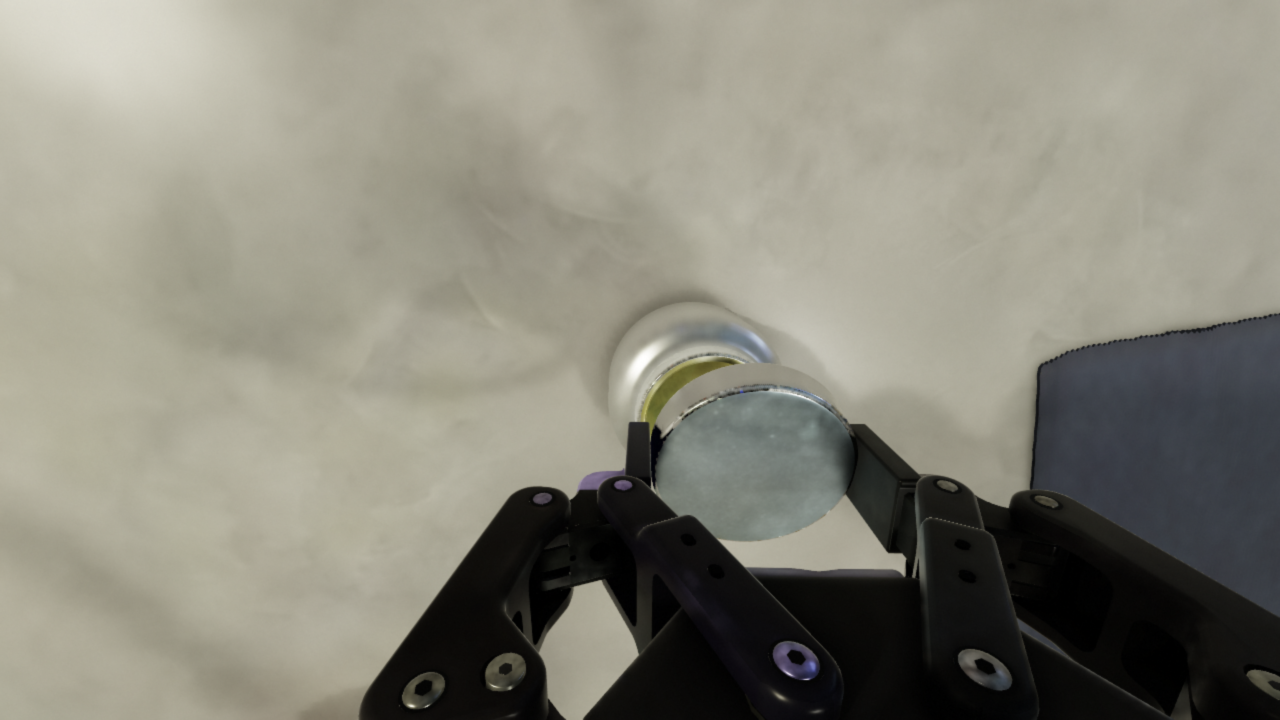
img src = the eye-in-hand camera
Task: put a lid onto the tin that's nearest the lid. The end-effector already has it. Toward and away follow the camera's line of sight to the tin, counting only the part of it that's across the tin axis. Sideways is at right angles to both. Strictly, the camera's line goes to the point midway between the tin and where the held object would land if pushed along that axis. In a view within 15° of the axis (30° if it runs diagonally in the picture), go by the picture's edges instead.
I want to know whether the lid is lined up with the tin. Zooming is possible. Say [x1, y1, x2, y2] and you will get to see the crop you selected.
[560, 200, 950, 590]
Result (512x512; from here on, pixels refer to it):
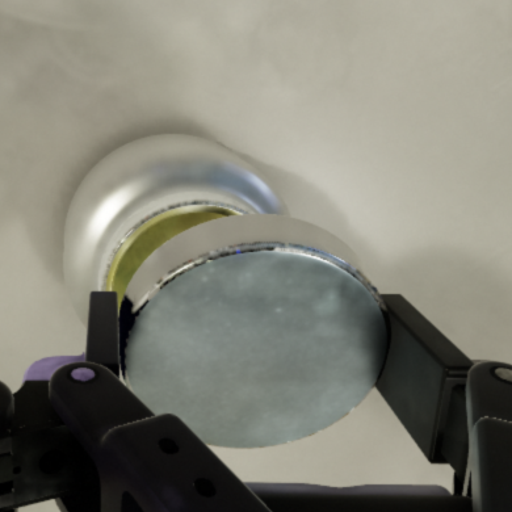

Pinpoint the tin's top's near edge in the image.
(151, 212)

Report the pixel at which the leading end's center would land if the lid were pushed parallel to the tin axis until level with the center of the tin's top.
(213, 271)

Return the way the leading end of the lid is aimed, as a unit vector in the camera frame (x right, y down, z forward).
[0.02, -0.49, 0.87]

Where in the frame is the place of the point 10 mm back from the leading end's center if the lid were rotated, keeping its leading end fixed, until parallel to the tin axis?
(256, 340)

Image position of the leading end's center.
(244, 321)

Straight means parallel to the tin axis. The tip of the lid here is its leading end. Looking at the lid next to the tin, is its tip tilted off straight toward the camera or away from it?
Its tip is tilted off toward the camera.

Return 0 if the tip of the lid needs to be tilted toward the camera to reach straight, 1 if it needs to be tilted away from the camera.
1

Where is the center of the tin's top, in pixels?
(196, 293)

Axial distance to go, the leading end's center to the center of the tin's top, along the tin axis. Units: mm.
35.6 mm

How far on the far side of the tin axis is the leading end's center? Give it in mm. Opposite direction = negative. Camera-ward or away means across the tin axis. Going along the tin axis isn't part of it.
-3.9

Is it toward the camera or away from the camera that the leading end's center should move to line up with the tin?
away

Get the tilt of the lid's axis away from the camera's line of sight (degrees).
41

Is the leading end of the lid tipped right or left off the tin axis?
right
